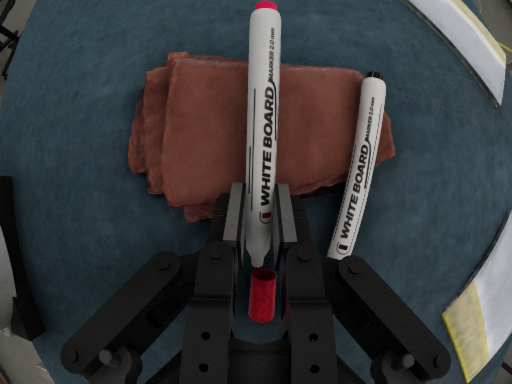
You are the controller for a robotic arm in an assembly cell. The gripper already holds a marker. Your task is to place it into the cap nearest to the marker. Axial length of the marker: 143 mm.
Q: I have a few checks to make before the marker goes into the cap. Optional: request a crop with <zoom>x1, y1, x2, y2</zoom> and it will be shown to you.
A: <zoom>200, 200, 300, 300</zoom>
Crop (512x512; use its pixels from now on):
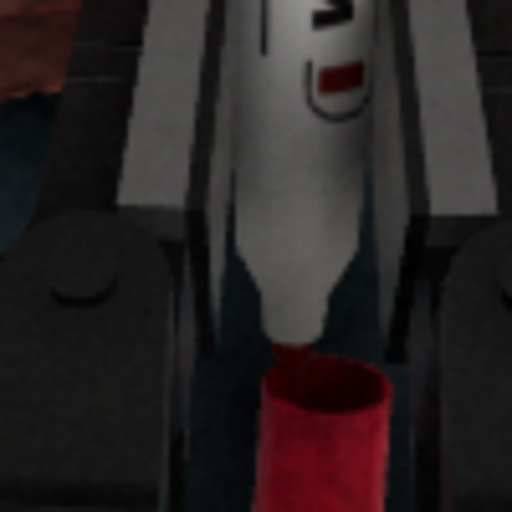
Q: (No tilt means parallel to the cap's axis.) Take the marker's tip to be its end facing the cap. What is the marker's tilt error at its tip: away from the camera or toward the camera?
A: The tip is off by 7.0° away from the camera.
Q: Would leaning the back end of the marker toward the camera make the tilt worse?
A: Yes
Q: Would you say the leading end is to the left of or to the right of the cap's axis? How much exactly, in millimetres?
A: Left, 4.1 mm
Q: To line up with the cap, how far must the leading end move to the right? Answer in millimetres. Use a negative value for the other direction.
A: 4.1
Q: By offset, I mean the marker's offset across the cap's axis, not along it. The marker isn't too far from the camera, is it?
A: No, it isn't.
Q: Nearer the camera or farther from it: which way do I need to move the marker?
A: Farther from it.
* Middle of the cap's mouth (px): [327, 384]
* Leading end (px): [291, 372]
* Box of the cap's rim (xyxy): [270, 357, 383, 412]
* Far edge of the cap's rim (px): [327, 357]
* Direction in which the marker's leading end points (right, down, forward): [-0.03, 0.96, 0.27]
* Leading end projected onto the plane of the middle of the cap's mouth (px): [290, 395]
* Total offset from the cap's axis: 5.2 mm
